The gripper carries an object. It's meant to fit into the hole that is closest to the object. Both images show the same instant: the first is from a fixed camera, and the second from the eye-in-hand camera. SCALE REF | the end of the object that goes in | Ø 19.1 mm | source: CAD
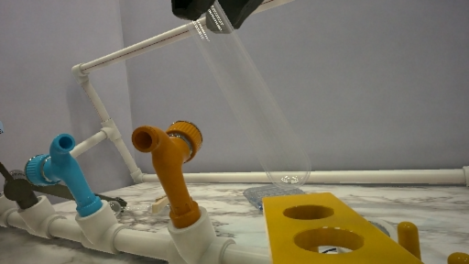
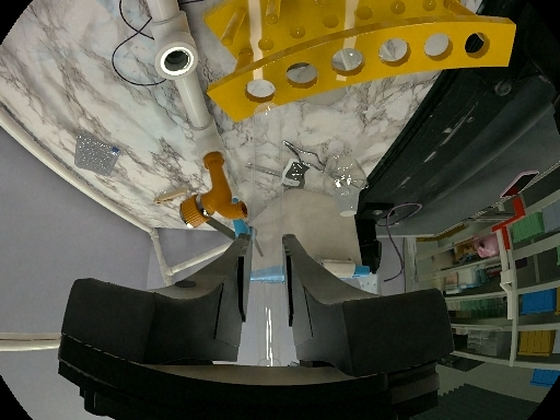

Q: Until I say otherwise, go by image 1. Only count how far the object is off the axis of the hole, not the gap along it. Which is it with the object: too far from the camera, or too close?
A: Too close to the camera, 5.7 mm.
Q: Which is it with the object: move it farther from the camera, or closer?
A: Move it farther from the camera, 5.7 mm.
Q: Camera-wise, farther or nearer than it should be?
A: Nearer
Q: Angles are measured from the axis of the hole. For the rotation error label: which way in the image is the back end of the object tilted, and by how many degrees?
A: Left, 24°
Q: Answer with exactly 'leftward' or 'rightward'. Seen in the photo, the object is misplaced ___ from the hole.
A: leftward
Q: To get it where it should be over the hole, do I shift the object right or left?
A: right
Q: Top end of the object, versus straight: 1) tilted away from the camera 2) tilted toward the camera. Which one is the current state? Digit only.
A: 1
